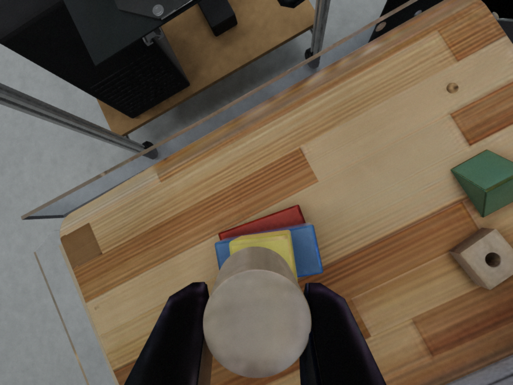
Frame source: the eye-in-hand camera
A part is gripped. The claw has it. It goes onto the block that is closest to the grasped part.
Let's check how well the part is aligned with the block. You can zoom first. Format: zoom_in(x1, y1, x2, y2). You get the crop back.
zoom_in(180, 190, 320, 330)
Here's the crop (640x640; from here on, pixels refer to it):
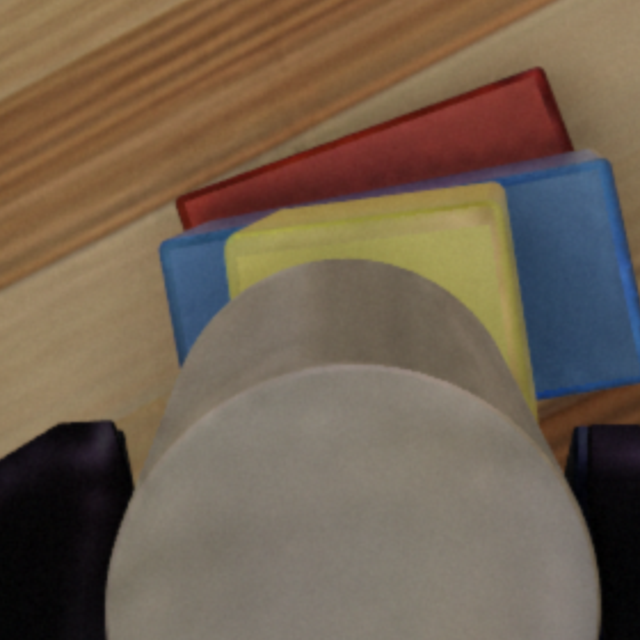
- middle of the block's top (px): [377, 358]
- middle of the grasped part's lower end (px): [344, 432]
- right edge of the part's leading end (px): [519, 429]
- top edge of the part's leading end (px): [345, 256]
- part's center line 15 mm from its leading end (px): [348, 508]
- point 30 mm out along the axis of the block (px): [336, 438]
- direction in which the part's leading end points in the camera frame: [-0.02, -0.01, 1.00]
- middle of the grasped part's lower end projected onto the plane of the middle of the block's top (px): [382, 355]
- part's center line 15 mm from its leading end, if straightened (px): [315, 492]
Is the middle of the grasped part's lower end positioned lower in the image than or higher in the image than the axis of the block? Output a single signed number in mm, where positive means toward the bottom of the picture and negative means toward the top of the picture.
0
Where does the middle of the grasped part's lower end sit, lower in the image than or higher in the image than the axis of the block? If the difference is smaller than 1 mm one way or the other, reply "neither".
neither
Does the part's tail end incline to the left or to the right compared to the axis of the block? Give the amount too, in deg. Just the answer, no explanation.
9° right
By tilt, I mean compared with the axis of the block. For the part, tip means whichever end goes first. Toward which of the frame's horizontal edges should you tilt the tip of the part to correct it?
Toward the bottom edge
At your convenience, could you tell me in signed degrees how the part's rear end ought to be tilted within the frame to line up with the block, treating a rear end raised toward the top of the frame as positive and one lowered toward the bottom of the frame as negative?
+4°
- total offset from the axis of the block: 1 mm
